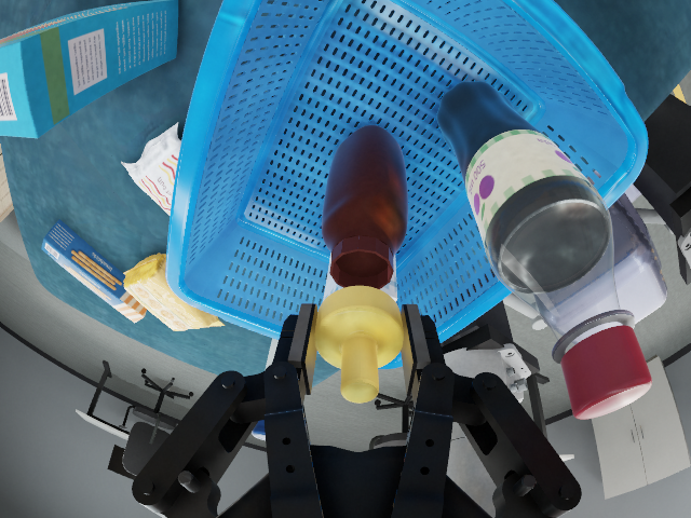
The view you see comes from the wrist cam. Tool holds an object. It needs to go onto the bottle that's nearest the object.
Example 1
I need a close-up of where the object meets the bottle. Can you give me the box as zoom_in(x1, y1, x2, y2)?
zoom_in(250, 238, 530, 518)
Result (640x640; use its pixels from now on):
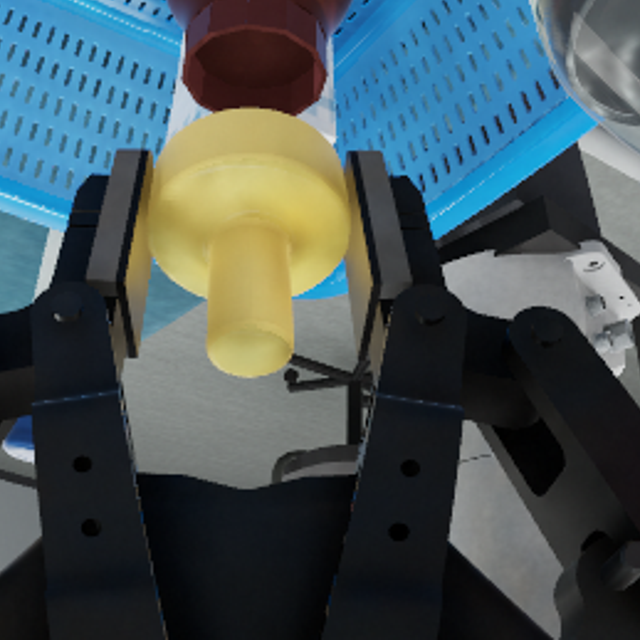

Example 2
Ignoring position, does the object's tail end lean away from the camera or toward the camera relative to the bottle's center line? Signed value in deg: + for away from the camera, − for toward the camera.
-16.1

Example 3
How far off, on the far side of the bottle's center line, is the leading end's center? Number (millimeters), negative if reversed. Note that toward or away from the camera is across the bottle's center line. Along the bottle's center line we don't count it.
+1.7
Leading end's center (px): (248, 186)
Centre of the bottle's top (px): (253, 77)
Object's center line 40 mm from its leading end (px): (250, 334)
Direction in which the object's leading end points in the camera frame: [0.02, -0.49, 0.87]

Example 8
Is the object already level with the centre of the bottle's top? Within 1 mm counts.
No
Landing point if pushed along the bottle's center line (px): (254, 82)
